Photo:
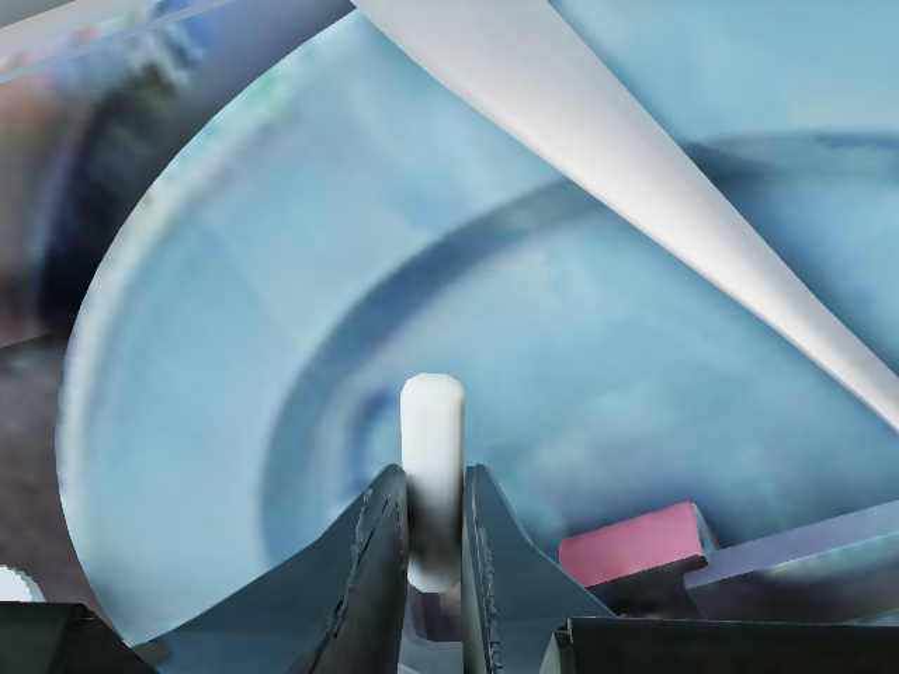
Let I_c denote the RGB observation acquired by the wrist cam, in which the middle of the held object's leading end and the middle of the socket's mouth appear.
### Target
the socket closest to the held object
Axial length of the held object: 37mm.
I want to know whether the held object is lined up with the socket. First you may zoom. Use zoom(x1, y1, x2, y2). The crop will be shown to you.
zoom(290, 354, 610, 674)
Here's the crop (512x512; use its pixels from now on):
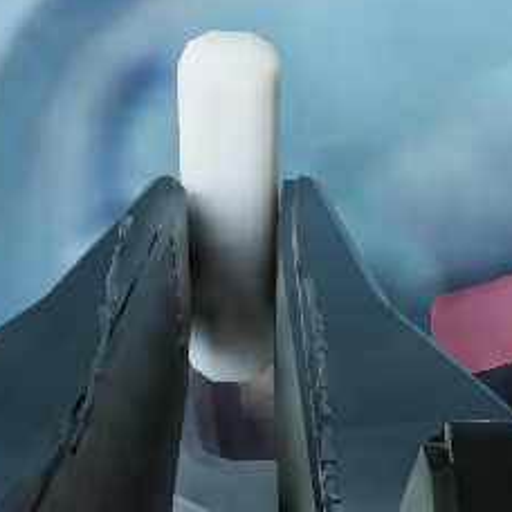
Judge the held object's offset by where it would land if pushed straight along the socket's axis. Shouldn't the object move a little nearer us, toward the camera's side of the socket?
Yes
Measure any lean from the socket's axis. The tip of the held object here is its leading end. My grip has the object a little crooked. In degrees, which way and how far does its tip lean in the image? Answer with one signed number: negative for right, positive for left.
5°
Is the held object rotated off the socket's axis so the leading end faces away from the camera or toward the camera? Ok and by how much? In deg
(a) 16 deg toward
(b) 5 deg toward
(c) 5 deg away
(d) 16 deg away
b
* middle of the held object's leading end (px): x=232, y=366
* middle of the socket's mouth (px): x=260, y=411
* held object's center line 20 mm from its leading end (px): x=230, y=201
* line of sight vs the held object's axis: 45 deg
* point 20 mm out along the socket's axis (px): x=242, y=265
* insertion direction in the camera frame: [0.08, 0.79, 0.61]
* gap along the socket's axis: 2.7 mm
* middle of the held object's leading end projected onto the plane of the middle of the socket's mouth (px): x=234, y=384
